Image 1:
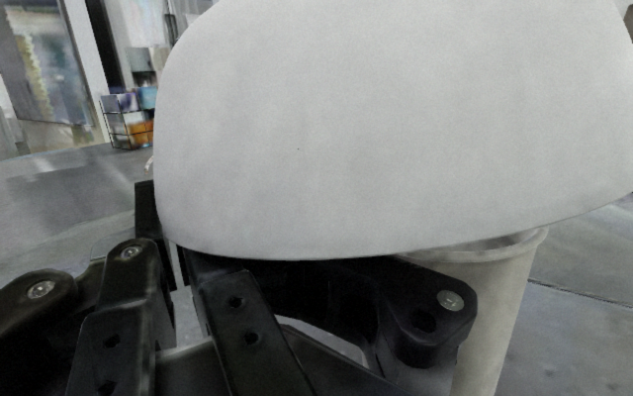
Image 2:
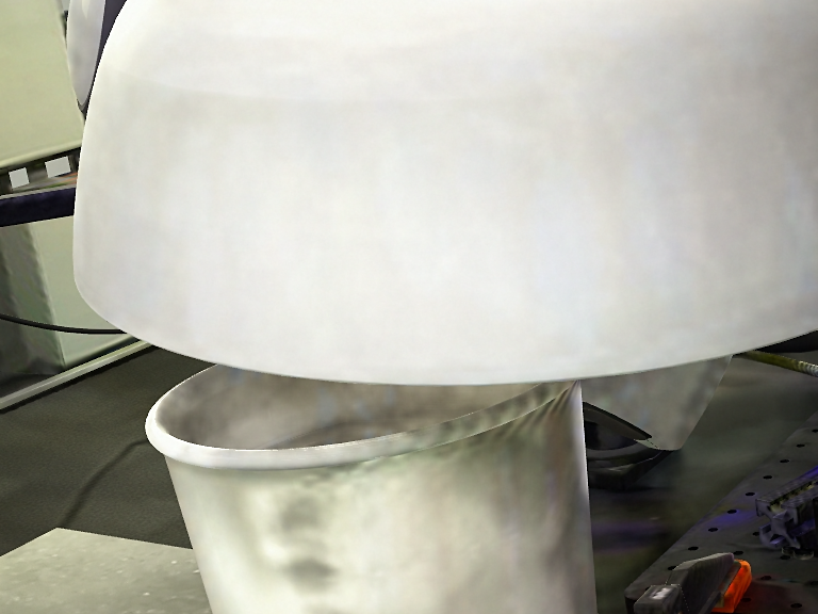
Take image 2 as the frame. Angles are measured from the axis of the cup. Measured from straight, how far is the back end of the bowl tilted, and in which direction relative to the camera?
6°, toward the camera
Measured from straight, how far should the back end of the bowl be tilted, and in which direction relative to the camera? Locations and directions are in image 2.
6°, away from the camera
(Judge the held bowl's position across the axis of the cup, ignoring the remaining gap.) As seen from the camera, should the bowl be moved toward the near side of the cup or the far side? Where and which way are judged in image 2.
near
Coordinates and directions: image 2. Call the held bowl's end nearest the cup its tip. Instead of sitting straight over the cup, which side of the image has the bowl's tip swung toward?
Left
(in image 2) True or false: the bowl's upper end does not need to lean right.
true
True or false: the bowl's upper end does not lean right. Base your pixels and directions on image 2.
false
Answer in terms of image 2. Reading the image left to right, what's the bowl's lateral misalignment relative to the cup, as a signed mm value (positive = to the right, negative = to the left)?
+31.5 mm
